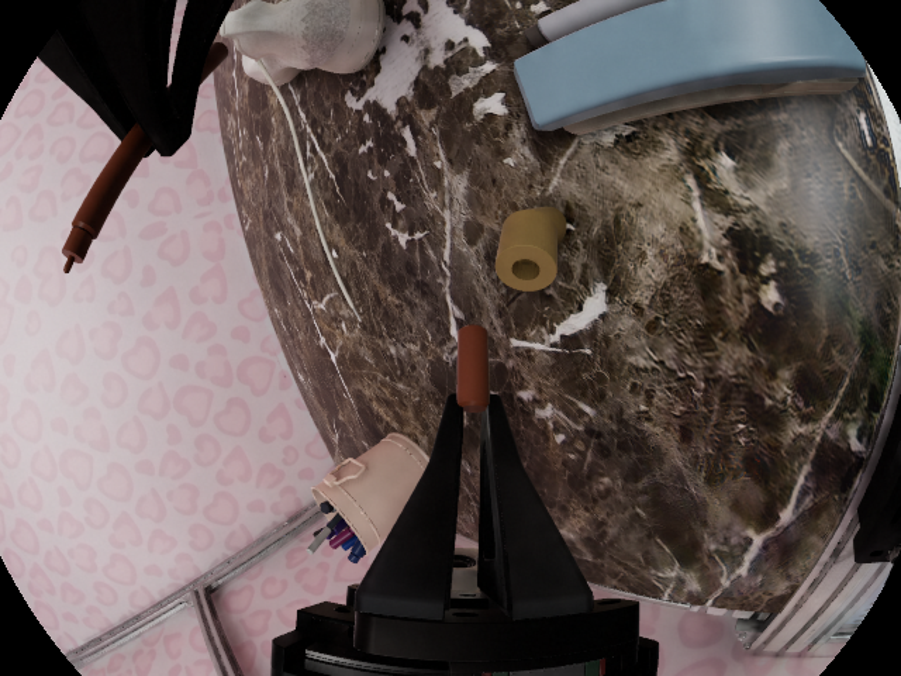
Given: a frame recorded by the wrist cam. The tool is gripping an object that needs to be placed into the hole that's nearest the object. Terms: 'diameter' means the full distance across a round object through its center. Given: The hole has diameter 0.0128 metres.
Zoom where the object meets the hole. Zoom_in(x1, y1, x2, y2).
zoom_in(380, 250, 590, 460)
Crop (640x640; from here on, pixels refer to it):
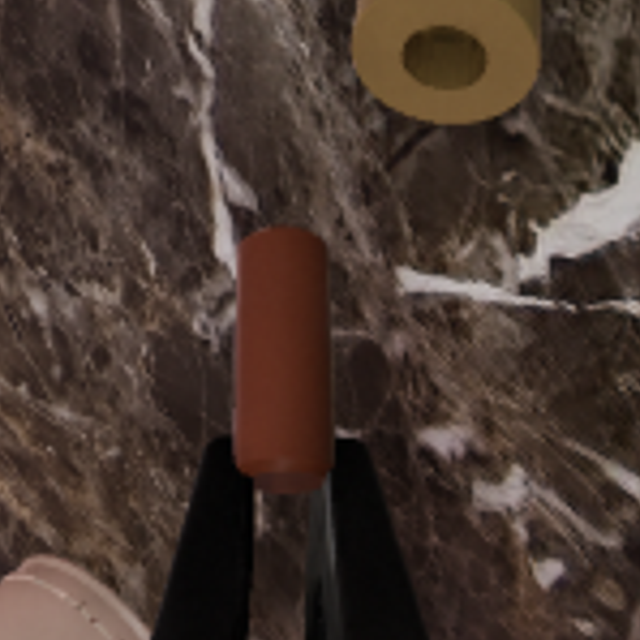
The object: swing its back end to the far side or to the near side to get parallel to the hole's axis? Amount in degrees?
6.3° to the near side
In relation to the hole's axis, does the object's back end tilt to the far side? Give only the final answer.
Yes
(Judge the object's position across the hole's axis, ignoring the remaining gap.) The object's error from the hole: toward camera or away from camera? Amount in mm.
Away from camera, 4.1 mm.
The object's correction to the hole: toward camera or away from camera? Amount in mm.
Toward camera, 4.1 mm.
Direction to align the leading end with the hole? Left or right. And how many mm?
17.5 mm right
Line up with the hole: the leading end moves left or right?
Right
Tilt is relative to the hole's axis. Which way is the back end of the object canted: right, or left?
It's canted right.
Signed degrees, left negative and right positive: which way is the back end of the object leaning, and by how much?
+11.6°
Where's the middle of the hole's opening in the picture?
(444, 58)
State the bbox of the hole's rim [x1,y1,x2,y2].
[401, 26, 487, 89]
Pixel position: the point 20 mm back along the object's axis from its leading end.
(284, 387)
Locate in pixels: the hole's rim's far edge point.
(437, 89)
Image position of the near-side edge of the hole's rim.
(451, 26)
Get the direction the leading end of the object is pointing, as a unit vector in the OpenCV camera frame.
[0.02, -0.88, 0.47]
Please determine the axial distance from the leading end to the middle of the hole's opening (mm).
35.2
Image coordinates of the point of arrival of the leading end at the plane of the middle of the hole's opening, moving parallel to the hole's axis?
(325, 57)
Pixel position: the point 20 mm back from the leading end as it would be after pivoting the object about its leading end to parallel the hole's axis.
(251, 376)
